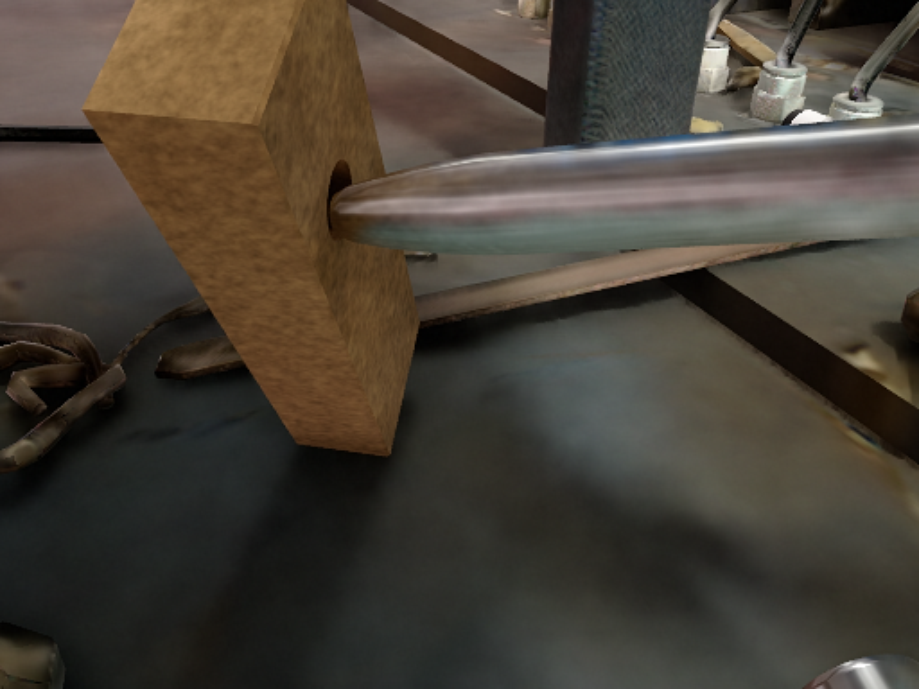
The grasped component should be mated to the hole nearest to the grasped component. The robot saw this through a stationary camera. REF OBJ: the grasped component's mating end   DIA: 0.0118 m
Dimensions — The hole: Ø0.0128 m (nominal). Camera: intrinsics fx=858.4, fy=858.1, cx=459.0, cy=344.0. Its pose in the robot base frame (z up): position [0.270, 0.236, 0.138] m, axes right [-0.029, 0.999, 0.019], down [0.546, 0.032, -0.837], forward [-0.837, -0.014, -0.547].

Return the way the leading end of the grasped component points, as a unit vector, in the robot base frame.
[-0.28, -0.94, -0.21]
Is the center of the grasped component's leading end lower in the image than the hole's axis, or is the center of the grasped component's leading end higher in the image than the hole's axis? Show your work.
Leading end at (336, 214), hole at (340, 200)
Gap along the axis ≈ 0.6 mm
Pushed straight in, it lands at (332, 214)
Its miss has a component of 14.2 px down in the image
Scale that way ≈ 6.55 px/mm
Offset = 14.2 / 6.55 = 2.2 mm
So: lower
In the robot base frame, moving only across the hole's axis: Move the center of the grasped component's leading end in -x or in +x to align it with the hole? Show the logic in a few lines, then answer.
Move down in the image ≈ -2.2 mm, along [0.42, -0.07, -0.90]
Move away from the camera ≈ 3.3 mm, along [-0.89, 0.14, -0.43]
x: -2.2 × 0.42 + 3.3 × -0.89 = -3.9 mm
So: -x
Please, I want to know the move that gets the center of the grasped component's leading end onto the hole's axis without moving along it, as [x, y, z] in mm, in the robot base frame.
[-3.8, 0.6, 0.6]
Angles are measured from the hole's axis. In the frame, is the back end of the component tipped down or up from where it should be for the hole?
up
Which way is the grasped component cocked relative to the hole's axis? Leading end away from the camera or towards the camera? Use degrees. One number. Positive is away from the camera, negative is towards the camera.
12
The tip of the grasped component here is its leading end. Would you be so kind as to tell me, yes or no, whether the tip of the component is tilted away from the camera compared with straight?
Yes
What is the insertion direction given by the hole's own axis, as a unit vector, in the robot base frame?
[-0.16, -0.99, 0.00]
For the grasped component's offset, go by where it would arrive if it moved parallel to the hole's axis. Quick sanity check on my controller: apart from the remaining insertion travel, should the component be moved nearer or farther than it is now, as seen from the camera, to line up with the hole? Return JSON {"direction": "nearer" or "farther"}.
{"direction": "farther"}
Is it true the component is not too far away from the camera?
Yes
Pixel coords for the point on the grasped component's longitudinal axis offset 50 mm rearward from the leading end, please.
(671, 195)
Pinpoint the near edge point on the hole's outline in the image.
(327, 199)
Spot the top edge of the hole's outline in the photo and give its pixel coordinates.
(343, 159)
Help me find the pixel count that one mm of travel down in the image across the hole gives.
6.5
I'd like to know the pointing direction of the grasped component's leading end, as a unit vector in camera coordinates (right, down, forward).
[-0.93, 0.00, 0.37]
